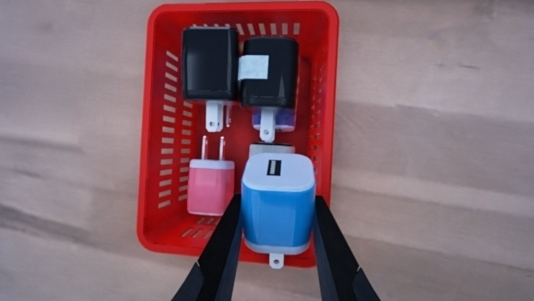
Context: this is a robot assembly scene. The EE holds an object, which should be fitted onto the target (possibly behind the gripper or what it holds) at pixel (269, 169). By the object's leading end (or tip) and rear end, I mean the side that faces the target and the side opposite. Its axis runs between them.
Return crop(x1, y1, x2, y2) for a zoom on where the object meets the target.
crop(230, 120, 370, 260)
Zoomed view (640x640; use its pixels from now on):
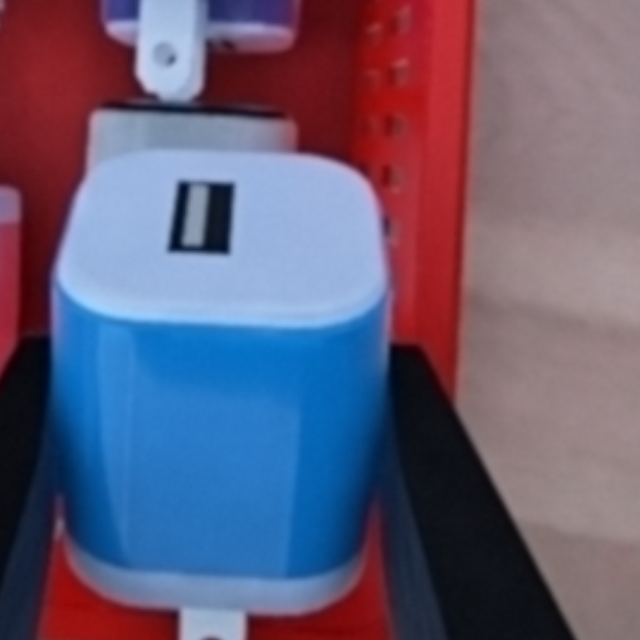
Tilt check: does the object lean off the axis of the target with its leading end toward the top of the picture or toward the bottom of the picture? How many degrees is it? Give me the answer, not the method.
up, 28.5 degrees
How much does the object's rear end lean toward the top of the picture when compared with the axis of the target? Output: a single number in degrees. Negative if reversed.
-28.5
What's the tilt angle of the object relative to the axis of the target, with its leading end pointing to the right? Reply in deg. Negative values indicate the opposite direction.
-2.6
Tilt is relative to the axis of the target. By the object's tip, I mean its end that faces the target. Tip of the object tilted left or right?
Left
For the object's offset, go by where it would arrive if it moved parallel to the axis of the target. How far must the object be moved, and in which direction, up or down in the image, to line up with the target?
4.2 mm up
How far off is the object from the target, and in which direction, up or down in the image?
4.2 mm down
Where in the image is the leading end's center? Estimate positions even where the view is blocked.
[227, 280]
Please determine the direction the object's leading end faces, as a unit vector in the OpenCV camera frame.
[0.08, -0.47, 0.88]
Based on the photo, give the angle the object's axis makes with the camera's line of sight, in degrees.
34.1 degrees
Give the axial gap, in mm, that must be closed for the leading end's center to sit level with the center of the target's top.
Unclear from nearly end-on: roughly 33 to 53 mm. A side view would help.
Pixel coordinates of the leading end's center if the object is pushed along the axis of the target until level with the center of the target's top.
[253, 255]
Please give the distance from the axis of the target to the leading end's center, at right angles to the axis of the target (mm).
11.0 mm
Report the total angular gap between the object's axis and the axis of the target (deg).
28.7 degrees
